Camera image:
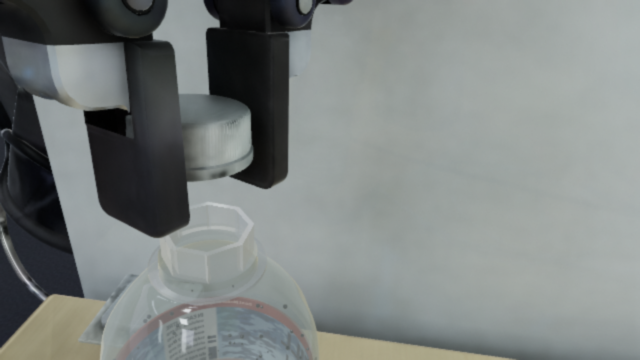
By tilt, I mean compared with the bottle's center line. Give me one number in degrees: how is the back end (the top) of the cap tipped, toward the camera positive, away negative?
-5°
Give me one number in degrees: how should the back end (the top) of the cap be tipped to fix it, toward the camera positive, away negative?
+5°
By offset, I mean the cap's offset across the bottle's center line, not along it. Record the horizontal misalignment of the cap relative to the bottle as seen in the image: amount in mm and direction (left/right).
2.6 mm left
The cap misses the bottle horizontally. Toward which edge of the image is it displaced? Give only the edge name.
left
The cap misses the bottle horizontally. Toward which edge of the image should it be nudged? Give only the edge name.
right
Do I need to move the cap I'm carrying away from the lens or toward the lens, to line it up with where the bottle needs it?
I need to move it toward the lens.
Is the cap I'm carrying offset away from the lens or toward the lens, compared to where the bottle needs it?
It's offset away from the lens.
